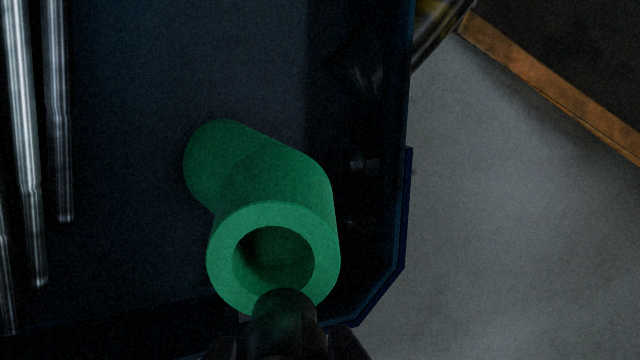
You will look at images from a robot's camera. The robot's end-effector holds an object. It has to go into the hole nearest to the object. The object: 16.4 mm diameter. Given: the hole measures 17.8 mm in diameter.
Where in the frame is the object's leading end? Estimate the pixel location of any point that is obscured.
[284, 313]
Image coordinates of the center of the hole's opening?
[273, 263]
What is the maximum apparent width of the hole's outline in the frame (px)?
84 px
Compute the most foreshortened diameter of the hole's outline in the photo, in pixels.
73 px
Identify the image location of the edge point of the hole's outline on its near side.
[274, 225]
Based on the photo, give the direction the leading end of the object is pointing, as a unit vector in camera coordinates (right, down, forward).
[-0.03, -0.37, 0.93]
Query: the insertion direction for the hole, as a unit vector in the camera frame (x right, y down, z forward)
[-0.03, -0.38, 0.92]
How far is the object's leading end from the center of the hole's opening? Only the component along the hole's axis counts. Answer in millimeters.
15.4 mm
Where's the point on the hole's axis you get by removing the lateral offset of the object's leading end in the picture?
[270, 302]
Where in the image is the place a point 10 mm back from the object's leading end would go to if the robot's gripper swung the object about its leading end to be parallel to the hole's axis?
[283, 345]
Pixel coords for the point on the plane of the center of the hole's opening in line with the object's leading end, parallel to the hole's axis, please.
[285, 273]
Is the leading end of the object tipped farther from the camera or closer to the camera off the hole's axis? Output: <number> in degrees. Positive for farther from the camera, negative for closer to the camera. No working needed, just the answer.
1
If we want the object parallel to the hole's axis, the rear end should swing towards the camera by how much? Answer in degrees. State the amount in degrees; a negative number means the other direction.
-1
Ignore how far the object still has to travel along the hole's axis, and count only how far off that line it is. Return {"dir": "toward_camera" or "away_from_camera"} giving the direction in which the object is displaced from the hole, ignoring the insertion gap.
{"dir": "away_from_camera"}
